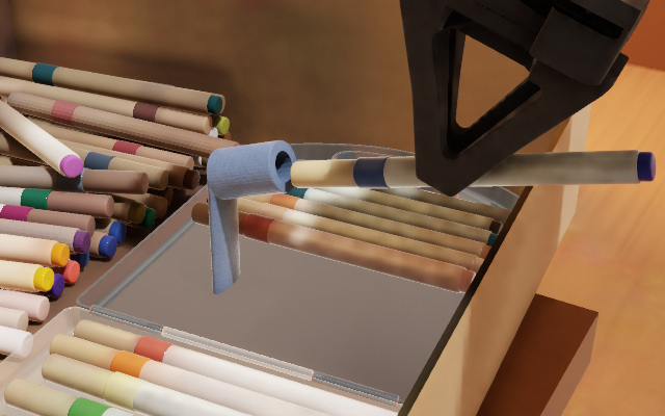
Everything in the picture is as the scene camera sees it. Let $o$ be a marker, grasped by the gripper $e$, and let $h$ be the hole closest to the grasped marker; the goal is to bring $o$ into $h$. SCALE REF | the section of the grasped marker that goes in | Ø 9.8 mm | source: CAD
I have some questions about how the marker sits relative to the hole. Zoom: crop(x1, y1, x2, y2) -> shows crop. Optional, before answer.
crop(240, 110, 370, 240)
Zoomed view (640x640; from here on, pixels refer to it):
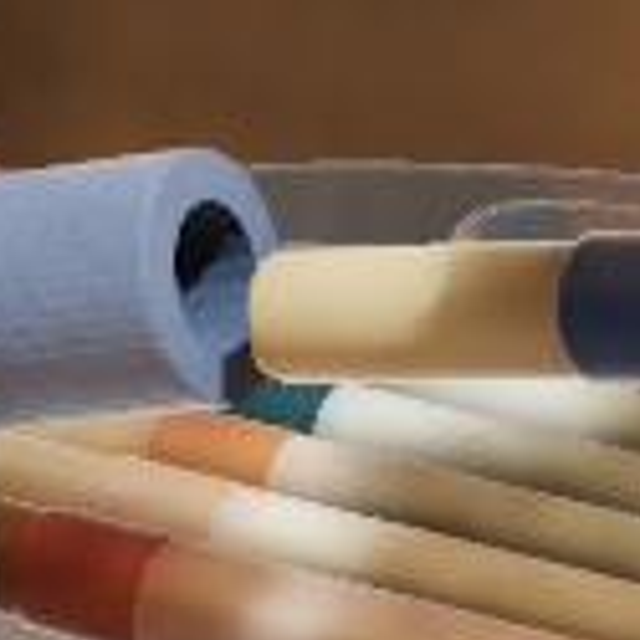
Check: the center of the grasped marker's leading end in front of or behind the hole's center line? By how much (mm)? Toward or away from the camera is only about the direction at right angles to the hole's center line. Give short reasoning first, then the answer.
Leading end at (274, 316), hole at (216, 276)
Gap along the axis ≈ 4.4 mm
Pushed straight in, it lands at (224, 322)
Its miss has a component of 2.1 px away from the viewer
Scale that way ≈ 7.14 px/mm
Offset = 2.1 / 7.14 = 0.3 mm
Answer: 0.3 mm behind
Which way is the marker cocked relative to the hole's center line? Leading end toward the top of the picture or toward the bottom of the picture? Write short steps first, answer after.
Leading end at (274, 316)
20 mm back along its center line: (513, 311)
If it were straight, that would be at (510, 288)
The difference has a component of 23.1 px toward the bottom of the picture
At about 13.91 px/mm, that's 23.1 / 13.91 = 1.7 mm
Its rear end leans asin(1.7 / 20) = 5° that way, so its leading end points toward the top of the picture
Answer: Up
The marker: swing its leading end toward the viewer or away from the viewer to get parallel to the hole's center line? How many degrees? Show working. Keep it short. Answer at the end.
Leading end at (274, 316)
20 mm back along its center line: (513, 311)
If it were straight, that would be at (510, 288)
The difference has a component of 1.3 px away from the viewer
At about 6.69 px/mm, that's 1.3 / 6.69 = 0.2 mm
Its rear end leans asin(0.2 / 20) = 1° that way, so its leading end points toward the viewer
Answer: 1° away
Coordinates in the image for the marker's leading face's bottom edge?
(277, 382)
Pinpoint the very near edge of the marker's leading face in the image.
(240, 321)
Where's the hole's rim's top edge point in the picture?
(207, 198)
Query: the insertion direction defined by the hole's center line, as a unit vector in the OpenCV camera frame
[-0.87, 0.09, 0.49]
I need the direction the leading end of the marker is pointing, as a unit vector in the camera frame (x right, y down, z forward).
[-0.88, 0.00, 0.48]
